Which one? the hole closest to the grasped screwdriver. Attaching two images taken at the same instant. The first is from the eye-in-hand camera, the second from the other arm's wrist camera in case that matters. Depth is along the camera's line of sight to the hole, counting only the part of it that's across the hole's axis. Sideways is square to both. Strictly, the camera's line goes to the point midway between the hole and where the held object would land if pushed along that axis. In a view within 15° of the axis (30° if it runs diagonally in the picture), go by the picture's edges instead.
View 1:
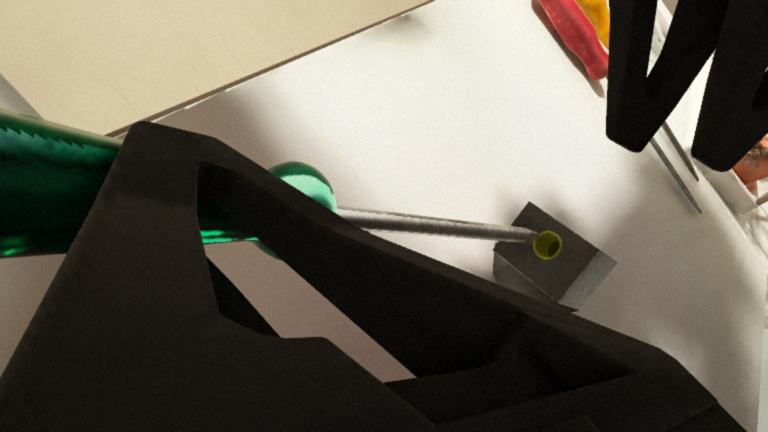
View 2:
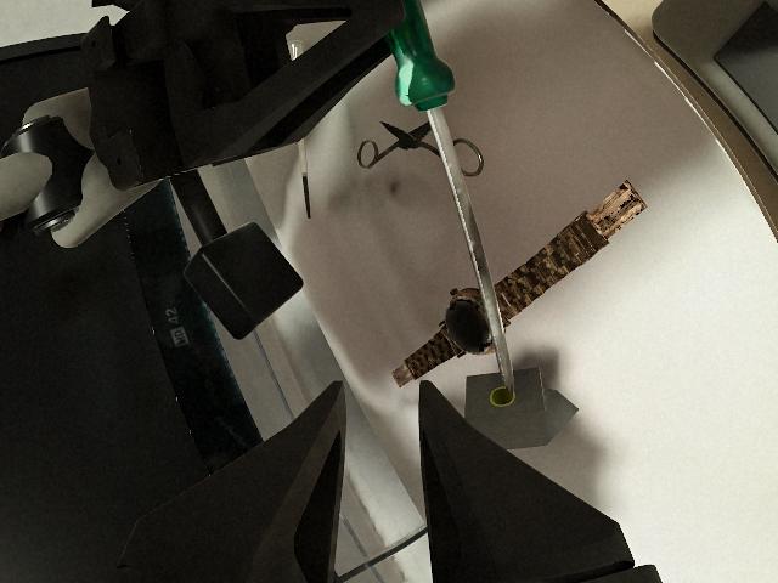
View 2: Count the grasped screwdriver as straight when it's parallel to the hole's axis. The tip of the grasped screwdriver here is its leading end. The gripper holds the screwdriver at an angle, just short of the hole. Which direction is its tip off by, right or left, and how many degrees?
Right, 3 degrees
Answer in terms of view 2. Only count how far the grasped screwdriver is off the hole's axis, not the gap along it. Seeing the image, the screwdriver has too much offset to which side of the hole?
The right
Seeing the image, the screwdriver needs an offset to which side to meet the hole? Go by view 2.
The left
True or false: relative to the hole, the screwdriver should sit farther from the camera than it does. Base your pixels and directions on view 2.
True
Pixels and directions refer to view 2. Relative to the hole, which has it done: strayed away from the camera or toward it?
toward
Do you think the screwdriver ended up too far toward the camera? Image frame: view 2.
Yes
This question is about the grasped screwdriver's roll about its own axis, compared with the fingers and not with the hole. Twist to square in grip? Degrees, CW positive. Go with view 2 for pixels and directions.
+19°
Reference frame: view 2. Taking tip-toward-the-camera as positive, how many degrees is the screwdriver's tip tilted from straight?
10 degrees
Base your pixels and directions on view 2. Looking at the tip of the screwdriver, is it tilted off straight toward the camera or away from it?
Toward
